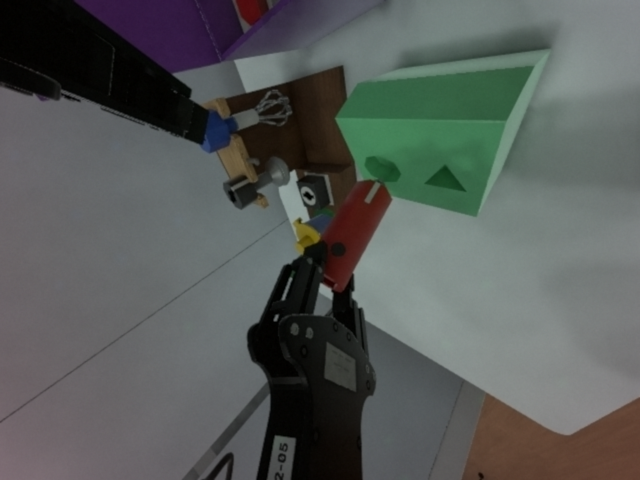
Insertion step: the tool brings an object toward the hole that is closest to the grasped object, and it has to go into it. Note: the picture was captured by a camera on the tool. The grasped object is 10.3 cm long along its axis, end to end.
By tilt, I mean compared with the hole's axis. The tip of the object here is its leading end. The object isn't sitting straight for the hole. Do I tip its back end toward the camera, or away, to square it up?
Away
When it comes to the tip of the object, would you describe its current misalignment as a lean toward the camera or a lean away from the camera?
Away
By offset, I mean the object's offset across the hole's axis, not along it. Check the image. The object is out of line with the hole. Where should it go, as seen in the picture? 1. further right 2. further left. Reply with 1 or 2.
2
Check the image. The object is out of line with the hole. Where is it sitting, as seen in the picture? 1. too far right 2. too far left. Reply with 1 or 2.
1
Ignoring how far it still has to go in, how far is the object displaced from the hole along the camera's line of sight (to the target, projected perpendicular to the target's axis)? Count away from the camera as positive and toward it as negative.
-5.6 mm
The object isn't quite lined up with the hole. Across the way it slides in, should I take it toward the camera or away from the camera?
away
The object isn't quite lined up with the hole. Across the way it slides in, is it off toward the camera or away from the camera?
toward
